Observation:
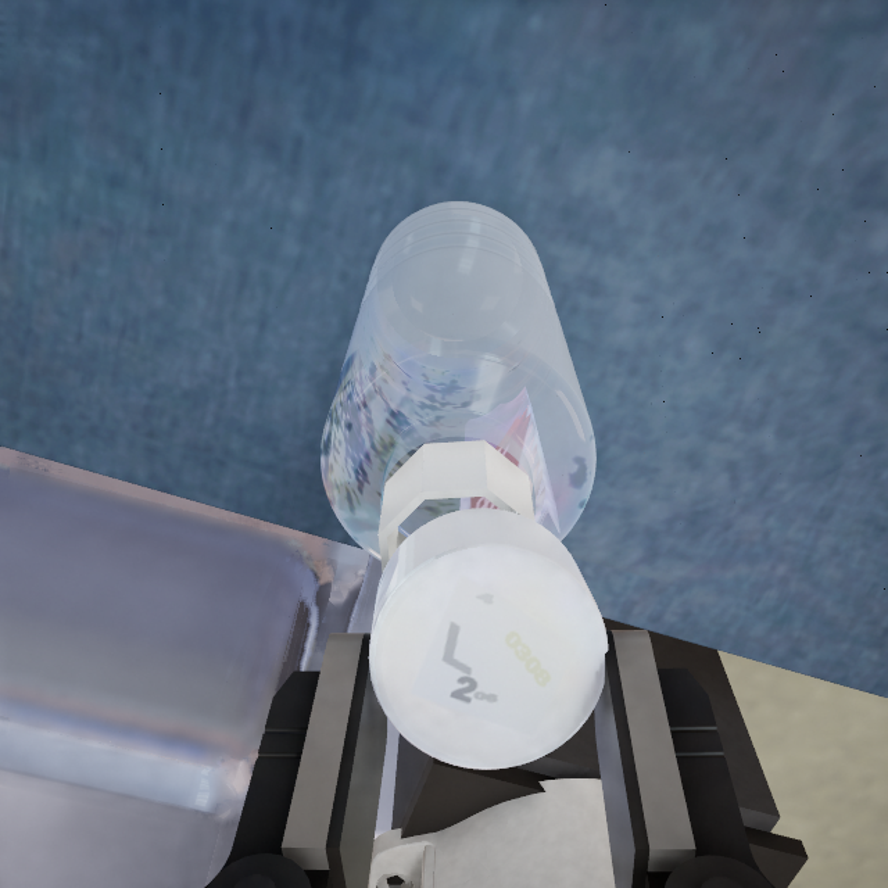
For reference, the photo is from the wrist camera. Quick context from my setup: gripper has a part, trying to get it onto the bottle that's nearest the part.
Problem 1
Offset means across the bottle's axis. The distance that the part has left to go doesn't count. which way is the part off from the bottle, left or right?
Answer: right
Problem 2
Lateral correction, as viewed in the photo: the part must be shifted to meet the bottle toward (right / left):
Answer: Left
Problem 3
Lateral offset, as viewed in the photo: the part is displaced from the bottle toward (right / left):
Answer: Right
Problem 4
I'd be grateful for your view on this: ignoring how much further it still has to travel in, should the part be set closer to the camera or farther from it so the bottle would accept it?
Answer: closer
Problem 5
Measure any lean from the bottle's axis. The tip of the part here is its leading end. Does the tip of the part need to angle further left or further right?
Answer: Further right
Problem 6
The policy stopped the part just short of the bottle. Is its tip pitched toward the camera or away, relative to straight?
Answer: Its tip is pitched away from the camera.
